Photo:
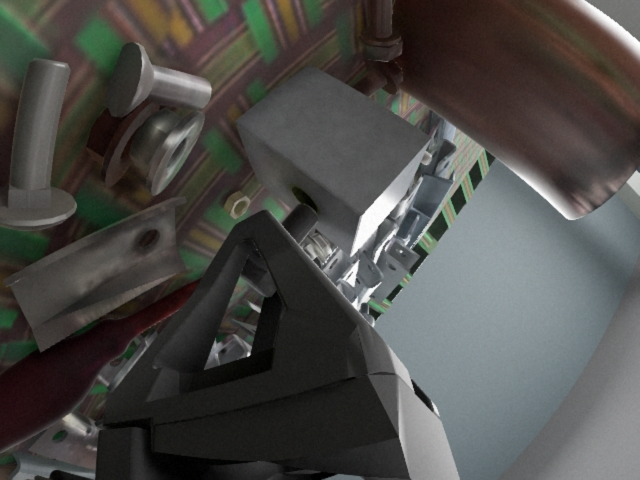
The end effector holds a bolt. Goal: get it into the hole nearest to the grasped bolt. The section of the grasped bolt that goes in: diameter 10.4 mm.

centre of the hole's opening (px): [304, 199]
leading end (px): [309, 210]
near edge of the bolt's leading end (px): [313, 207]
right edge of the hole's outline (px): [317, 212]
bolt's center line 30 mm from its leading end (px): [260, 271]
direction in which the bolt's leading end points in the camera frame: [0.59, -0.75, 0.30]
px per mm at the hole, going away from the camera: 0.8
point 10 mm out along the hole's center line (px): [286, 217]
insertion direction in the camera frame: [0.66, -0.71, 0.24]
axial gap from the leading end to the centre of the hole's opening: 2.0 mm
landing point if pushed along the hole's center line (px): [312, 207]
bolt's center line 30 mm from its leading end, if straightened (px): [255, 267]
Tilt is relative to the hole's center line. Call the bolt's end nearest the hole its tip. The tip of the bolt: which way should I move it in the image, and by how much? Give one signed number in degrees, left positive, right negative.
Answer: -4°
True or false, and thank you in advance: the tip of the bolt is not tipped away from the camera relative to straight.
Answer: False
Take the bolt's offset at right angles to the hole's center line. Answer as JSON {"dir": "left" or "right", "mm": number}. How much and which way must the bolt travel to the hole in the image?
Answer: {"dir": "left", "mm": 4.4}
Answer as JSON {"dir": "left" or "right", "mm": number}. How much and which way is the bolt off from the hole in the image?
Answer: {"dir": "right", "mm": 4.4}
